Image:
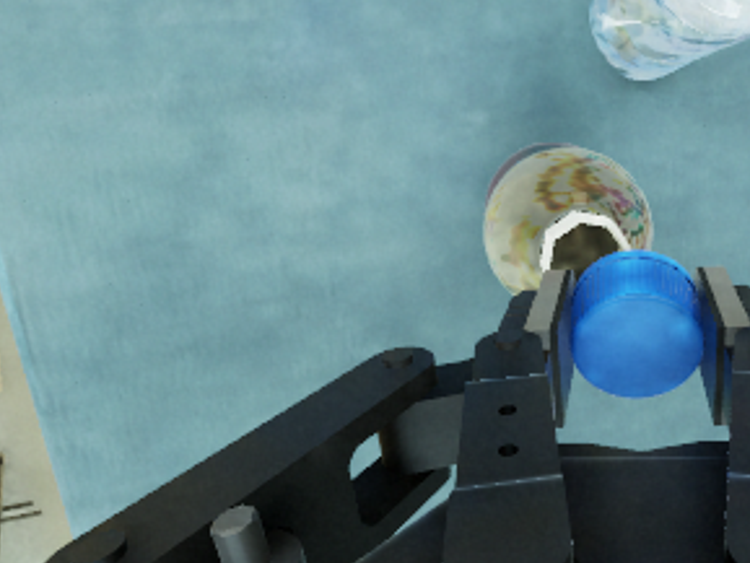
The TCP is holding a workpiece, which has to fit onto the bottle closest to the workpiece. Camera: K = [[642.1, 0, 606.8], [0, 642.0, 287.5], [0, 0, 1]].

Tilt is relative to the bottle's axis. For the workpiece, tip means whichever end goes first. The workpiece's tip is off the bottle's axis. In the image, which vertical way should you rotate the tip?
Down
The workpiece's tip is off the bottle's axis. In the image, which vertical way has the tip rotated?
Up
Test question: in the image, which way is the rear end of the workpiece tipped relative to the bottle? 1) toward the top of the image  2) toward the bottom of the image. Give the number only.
2
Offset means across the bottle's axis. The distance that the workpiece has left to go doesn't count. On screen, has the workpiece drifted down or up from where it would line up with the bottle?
Down
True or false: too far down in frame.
True
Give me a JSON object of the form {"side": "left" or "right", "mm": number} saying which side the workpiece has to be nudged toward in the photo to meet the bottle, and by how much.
{"side": "left", "mm": 8.3}
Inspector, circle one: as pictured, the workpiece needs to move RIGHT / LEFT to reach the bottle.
Left
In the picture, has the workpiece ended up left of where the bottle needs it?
No
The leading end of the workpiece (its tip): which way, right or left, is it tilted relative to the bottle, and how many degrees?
Right, 9°
